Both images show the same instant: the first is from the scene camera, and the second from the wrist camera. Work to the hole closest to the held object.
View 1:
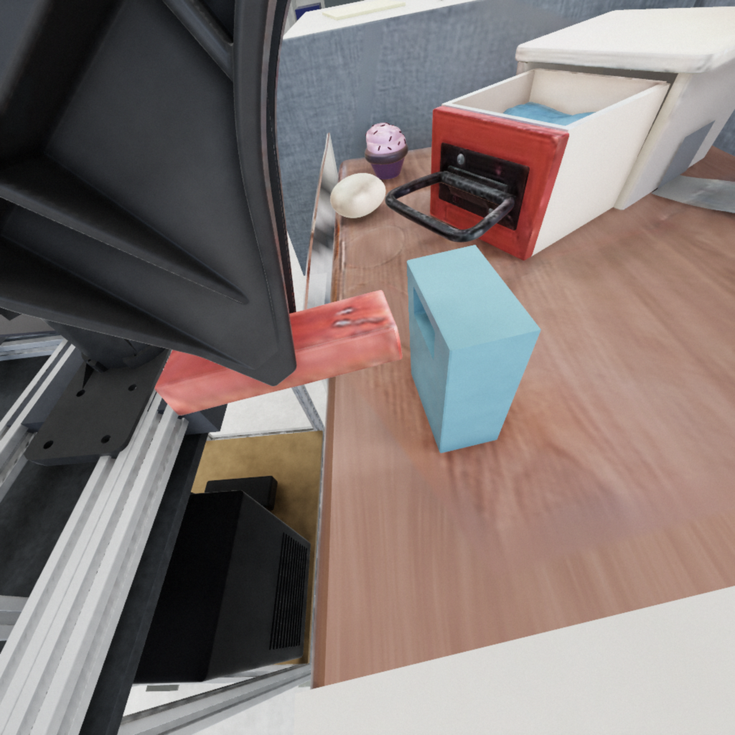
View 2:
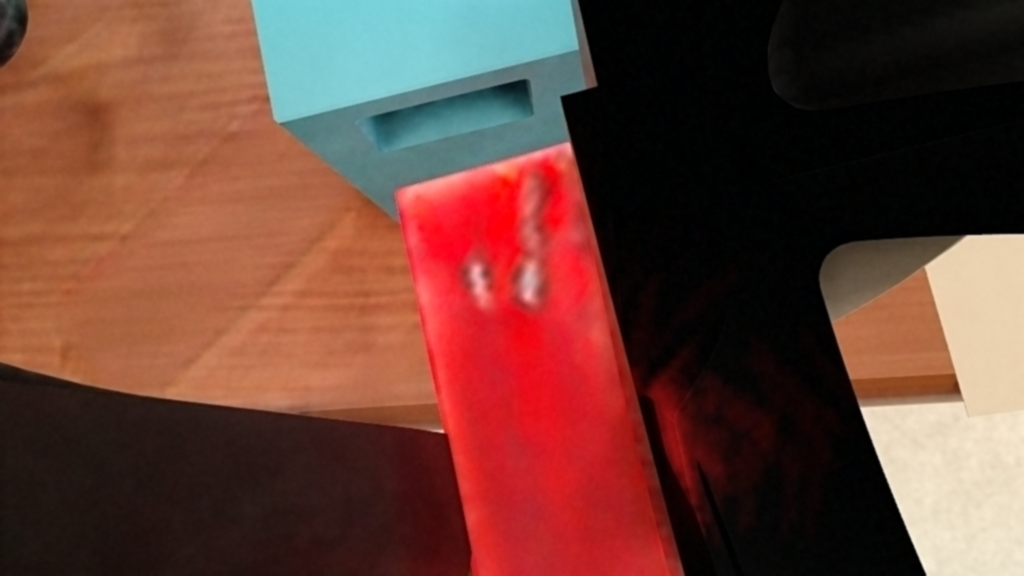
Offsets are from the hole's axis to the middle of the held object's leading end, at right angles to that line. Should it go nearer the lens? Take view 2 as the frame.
No

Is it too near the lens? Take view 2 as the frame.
Yes

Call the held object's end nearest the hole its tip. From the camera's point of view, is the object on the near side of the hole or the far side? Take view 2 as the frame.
The near side.

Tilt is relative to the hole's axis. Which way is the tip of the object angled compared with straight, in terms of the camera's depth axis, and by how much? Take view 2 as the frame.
Toward the camera, 2°

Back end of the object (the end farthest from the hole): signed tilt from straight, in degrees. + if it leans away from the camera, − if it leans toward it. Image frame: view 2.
2°

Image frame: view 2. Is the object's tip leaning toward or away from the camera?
It's leaning toward the camera.

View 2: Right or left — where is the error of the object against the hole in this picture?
Right

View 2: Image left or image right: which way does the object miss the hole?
Image right
